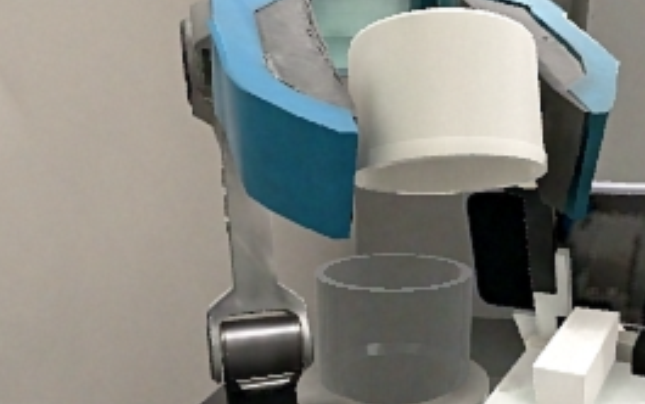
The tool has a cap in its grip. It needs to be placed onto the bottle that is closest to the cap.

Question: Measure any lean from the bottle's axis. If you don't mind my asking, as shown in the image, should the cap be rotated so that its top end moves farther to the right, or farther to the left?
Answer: Its top end should move 4° farther to the right.
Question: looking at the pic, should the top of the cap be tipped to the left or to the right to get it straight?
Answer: right
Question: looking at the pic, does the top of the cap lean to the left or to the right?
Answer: left
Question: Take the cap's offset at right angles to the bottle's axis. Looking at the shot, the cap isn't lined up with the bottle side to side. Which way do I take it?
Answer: Left
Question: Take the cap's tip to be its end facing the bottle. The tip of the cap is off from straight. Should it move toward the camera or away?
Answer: away
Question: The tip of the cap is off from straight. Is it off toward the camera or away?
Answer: toward
